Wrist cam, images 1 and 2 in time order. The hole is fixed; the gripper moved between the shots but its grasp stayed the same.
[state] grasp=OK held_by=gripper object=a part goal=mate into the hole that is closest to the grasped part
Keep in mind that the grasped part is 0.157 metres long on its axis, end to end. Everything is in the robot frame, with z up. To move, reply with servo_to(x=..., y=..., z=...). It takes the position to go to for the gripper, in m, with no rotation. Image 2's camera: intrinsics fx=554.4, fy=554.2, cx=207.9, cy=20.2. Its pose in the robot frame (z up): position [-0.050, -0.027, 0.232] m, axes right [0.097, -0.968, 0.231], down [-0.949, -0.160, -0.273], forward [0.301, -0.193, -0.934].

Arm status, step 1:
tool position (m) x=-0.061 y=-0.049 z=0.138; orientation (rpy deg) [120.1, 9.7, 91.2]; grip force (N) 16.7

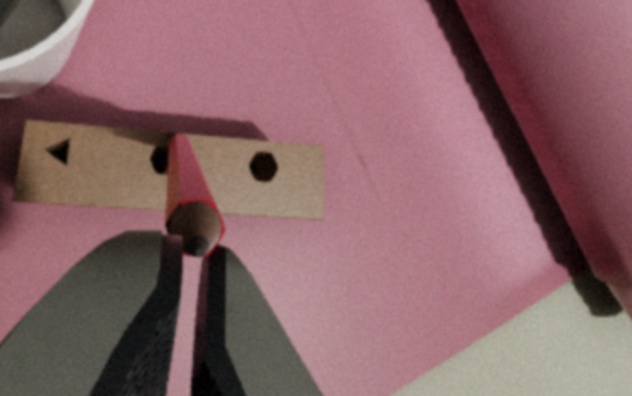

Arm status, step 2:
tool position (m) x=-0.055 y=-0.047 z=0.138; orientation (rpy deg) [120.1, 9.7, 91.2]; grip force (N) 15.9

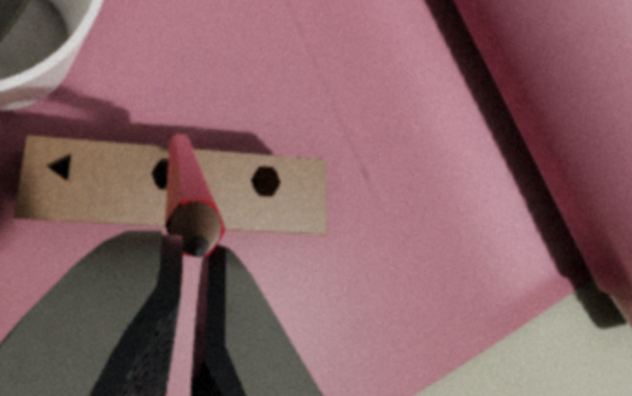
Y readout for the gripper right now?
-0.047
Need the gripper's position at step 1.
x=-0.061 y=-0.049 z=0.138
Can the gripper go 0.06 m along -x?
servo_to(x=-0.115, y=-0.047, z=0.138)
